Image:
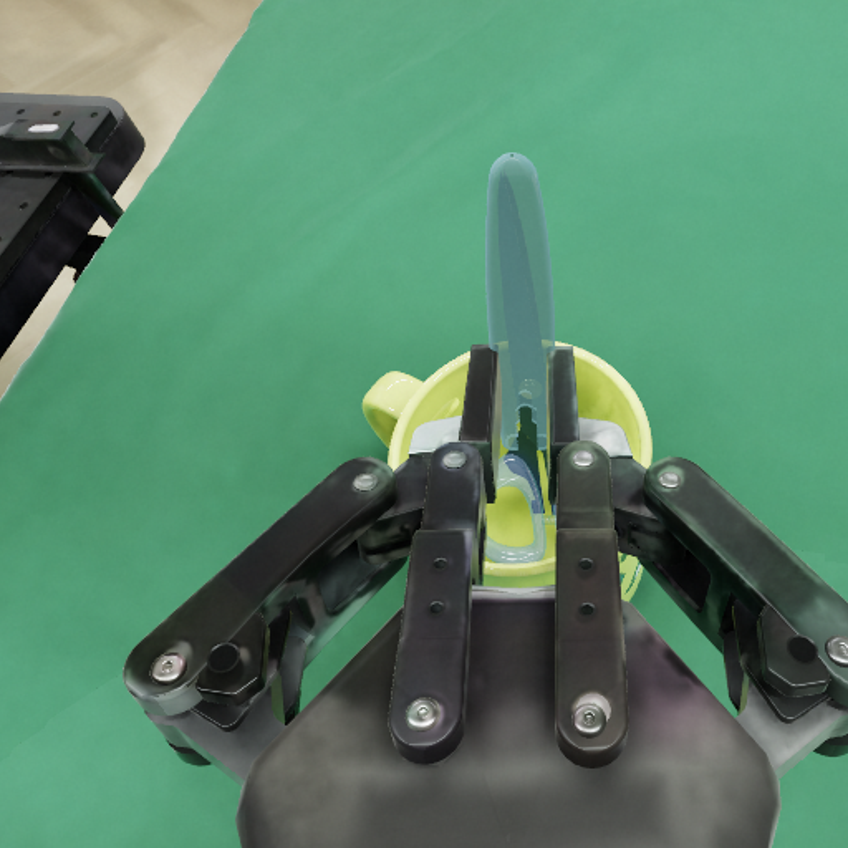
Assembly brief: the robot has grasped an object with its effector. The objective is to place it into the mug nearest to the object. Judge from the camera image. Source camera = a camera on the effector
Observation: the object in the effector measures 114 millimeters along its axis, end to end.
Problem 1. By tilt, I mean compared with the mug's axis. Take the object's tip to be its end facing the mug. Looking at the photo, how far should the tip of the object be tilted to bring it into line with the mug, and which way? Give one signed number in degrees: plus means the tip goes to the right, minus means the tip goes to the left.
6°
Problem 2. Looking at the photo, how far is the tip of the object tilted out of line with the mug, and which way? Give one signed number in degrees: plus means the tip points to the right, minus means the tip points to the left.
-6°
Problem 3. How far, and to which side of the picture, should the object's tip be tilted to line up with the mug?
6° to the right
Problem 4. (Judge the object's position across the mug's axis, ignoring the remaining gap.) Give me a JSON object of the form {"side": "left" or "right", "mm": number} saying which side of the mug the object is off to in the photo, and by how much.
{"side": "right", "mm": 3.2}
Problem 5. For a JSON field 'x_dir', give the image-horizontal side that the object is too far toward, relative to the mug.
right
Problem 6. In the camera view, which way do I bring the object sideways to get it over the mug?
To the left
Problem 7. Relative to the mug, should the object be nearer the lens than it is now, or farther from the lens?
Farther
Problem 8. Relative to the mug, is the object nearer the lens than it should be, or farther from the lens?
Nearer
